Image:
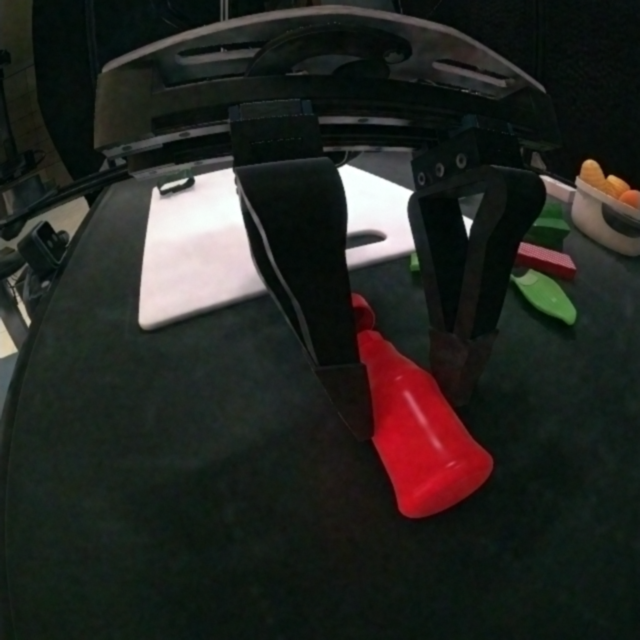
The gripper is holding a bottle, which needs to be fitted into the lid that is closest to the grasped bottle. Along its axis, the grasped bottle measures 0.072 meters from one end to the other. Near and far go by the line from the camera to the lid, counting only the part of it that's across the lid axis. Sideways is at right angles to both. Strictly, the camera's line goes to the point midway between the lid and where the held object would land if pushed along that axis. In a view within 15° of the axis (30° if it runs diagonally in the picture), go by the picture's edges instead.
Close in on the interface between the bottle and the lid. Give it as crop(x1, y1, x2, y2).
crop(290, 290, 480, 480)
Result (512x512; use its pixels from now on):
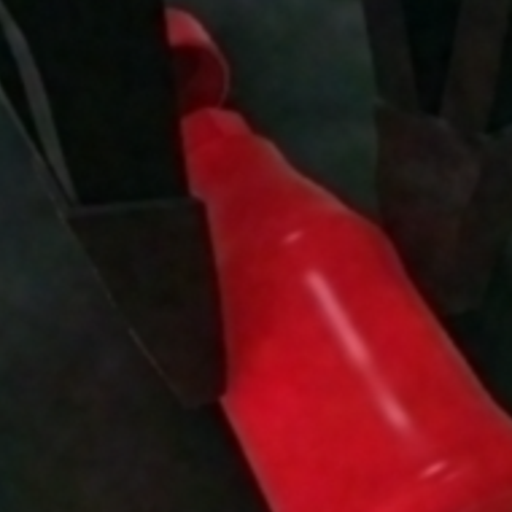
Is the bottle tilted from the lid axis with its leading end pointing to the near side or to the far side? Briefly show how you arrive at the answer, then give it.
If it were straight, the bottle would be seen about 43° from end-on
It's seen about 45° from end-on
Its back end leans 45 - 43 = 2° to the far side, so its leading end points to the near side
=> Near side
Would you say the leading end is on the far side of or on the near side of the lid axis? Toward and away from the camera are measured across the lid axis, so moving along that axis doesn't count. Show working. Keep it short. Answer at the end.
Leading end at x=201, y=147, lid at x=173, y=92
Gap along the axis ≈ 12.9 mm
Pushed straight in, it lands at x=174, y=102
Its miss has a component of 9.6 px to the far side
Scale that way ≈ 4.69 px/mm
Offset = 9.6 / 4.69 = 2.0 mm
=> Far side
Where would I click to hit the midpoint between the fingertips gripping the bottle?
x=315, y=349
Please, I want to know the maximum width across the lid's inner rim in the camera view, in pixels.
104
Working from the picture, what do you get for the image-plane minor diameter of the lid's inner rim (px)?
81
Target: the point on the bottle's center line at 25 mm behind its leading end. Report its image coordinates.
x=267, y=259
